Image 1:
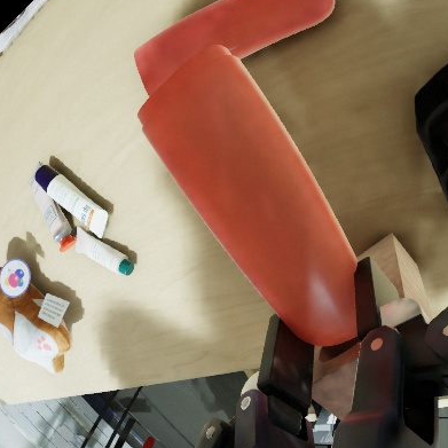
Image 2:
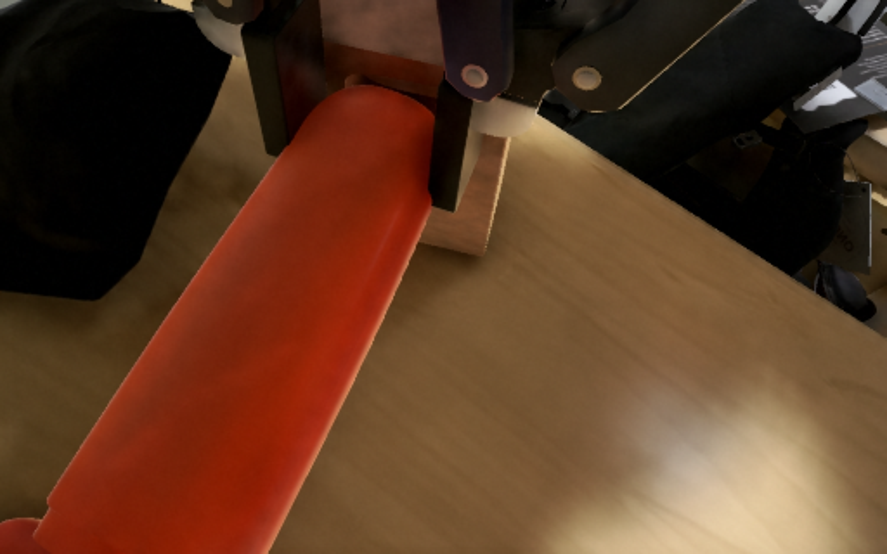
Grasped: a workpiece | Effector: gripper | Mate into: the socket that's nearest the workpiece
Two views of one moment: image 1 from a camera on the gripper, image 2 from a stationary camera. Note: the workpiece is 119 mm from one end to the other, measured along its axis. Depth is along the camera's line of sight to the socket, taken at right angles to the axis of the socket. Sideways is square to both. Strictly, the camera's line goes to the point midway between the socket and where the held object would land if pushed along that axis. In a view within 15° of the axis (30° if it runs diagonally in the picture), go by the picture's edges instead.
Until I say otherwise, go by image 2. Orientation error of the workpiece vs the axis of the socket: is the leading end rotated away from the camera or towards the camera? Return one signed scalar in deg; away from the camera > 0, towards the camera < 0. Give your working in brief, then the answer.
If it were straight, the workpiece would be seen about 54° from end-on
It's seen about 60° from end-on
Its back end leans 60 - 54 = 6° away from the camera, so its leading end points towards the camera
Final answer: -6

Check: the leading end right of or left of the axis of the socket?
left

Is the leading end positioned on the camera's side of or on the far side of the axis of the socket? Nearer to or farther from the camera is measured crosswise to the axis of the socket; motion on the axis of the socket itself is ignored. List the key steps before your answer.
Image 2: leading end at (402, 102), socket at (410, 104)
Image 1: leading end at (347, 336), socket at (349, 336)
Let g be the gap along the axis, d the offset away from image 2's camera, and s the offset to the right in image 2
s ≈ -2.1 mm
In image 2 it looks 0.1 mm out along the axis: 0.8 g + 0.59 d = 0.1
In image 1 it looks 0.5 mm across the axis (down is positive): -0.67 d + 0.74 s = 0.5
Solving: g = 2.4 mm, d = -3.1 mm
Final answer: camera's side

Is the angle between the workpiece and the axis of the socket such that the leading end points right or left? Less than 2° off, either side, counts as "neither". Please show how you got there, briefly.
Leading end at (402, 102)
50 mm back along its center line: (304, 273)
If it were straight, that would be at (341, 281)
The difference has a component of 38.8 px left
At about 4.58 px/mm, that's 38.8 / 4.58 = 8.5 mm
Its back end leans asin(8.5 / 50) = 10° that way, so its leading end points right
Final answer: right
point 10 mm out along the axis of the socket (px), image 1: (333, 320)
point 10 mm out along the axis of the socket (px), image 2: (400, 136)
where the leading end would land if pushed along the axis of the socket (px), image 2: (405, 94)
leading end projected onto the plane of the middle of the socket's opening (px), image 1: (351, 339)

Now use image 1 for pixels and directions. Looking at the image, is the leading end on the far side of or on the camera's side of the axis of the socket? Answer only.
camera's side

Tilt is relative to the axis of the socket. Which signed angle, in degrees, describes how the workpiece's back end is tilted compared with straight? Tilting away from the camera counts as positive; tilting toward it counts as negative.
-2°

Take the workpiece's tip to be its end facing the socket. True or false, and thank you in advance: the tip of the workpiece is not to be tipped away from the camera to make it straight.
True
